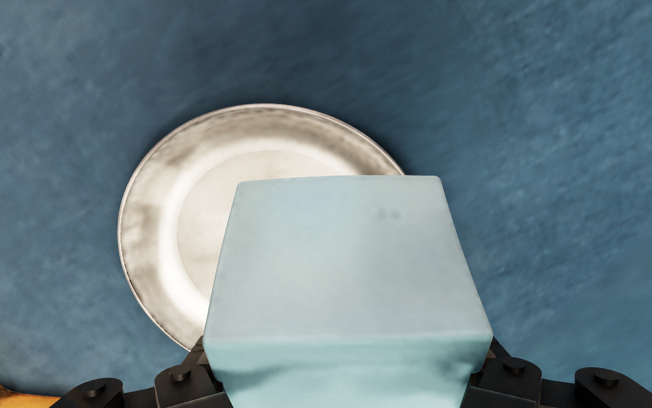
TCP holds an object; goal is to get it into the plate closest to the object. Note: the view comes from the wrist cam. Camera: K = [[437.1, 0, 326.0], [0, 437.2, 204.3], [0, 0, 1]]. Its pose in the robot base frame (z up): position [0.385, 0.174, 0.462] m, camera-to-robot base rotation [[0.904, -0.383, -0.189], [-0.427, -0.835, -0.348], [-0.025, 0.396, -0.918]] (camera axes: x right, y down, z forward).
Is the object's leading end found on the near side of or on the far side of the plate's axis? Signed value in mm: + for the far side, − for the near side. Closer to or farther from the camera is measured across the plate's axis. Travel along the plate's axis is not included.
-19.0

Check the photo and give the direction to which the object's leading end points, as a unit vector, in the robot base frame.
[0.08, 0.26, -0.96]

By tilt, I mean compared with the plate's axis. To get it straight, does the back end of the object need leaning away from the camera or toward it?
Toward the camera

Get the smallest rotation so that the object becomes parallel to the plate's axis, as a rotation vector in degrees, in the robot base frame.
[-15, 5, 0]

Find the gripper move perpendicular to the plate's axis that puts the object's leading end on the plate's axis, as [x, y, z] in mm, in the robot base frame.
[-33.4, -0.9, 0.0]

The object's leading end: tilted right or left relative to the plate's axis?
Left

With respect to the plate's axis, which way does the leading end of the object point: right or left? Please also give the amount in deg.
Left, 4°

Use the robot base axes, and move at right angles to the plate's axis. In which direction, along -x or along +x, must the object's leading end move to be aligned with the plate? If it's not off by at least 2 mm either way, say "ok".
-x

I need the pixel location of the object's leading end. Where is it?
(341, 244)

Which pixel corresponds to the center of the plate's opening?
(273, 260)

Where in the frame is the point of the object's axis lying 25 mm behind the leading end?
(344, 292)

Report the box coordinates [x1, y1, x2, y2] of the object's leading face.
[237, 169, 443, 302]

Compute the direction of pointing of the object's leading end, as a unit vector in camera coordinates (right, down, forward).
[-0.02, -0.63, 0.78]

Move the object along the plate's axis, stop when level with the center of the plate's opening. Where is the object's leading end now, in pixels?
(341, 230)

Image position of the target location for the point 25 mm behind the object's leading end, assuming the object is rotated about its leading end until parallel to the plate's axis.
(342, 278)

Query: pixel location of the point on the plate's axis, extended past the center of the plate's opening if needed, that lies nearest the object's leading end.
(269, 275)
